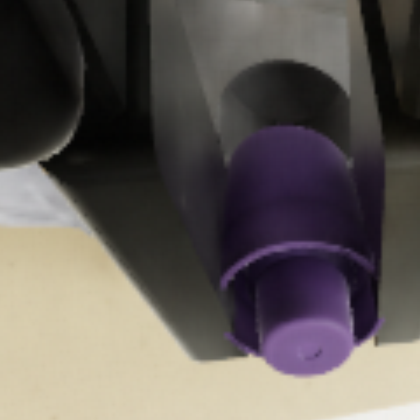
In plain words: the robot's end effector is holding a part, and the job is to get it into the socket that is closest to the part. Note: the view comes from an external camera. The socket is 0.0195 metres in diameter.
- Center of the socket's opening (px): (289, 130)
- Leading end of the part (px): (291, 182)
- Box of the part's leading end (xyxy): [226, 123, 351, 231]
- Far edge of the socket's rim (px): (294, 187)
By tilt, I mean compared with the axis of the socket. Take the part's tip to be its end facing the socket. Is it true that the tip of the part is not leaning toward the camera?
Yes
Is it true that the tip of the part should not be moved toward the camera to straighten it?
No
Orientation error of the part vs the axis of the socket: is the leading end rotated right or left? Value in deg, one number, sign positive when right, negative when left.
-1
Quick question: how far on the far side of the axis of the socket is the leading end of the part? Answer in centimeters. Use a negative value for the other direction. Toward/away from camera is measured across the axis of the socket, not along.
0.02
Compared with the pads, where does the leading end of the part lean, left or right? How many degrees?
Left, 1°
